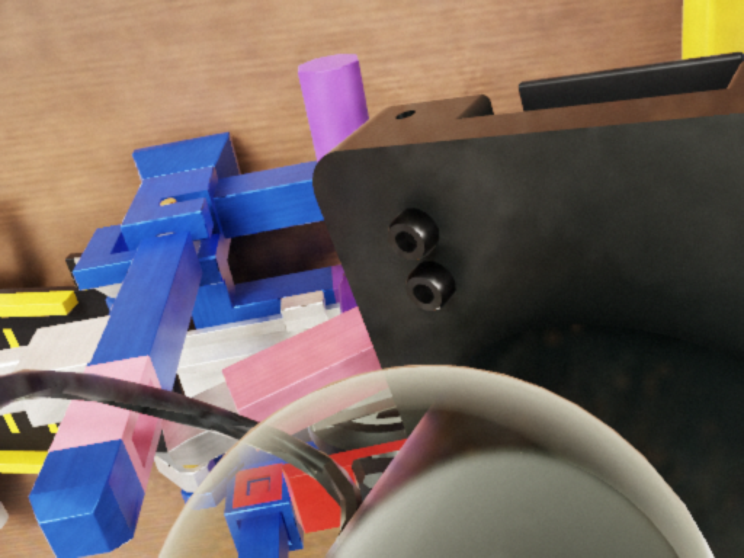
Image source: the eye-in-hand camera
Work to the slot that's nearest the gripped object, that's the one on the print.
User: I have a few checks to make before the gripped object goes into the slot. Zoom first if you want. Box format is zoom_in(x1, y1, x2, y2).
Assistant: zoom_in(30, 228, 360, 558)
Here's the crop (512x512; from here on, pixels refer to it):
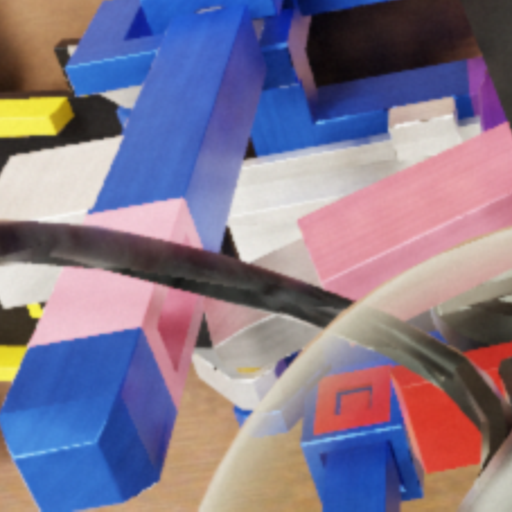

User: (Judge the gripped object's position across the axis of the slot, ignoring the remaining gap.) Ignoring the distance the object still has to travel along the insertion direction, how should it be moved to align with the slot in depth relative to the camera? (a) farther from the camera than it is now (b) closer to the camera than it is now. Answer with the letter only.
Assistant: b

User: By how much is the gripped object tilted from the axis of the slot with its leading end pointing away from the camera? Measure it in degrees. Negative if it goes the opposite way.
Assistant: -9.8

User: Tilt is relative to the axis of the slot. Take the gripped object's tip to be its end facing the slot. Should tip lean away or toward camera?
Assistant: away

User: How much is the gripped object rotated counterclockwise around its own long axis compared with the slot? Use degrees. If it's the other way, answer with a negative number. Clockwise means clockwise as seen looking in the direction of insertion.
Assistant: 0.9
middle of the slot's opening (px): [179, 300]
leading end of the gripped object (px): [212, 334]
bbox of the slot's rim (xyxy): [156, 233, 200, 373]
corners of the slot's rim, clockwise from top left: [183, 233], [200, 278], [176, 373], [156, 325]
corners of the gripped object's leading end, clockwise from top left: [198, 294], [214, 322], [227, 375], [211, 347]
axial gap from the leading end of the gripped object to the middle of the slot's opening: 2.2 mm
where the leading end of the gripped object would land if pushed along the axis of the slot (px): [194, 337]
